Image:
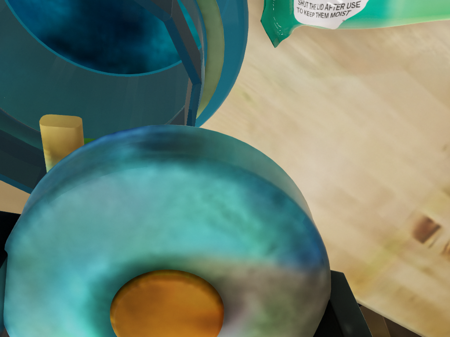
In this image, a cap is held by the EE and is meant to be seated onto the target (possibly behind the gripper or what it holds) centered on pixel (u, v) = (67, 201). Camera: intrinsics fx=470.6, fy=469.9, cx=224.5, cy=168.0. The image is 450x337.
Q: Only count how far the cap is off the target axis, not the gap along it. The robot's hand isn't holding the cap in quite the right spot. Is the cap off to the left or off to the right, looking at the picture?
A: It's off to the right.
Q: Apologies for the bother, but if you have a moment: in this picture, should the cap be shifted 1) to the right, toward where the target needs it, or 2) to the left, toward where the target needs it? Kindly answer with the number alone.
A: 2
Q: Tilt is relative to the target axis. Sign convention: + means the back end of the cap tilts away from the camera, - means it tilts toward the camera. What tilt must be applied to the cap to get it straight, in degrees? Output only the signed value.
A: +12.9
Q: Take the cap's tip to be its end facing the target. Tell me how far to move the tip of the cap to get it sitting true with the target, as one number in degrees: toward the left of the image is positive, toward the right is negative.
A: 1.7°
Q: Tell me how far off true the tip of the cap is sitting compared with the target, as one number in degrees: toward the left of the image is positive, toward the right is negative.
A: -1.7°
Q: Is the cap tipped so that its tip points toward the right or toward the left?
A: Its tip points toward the right.
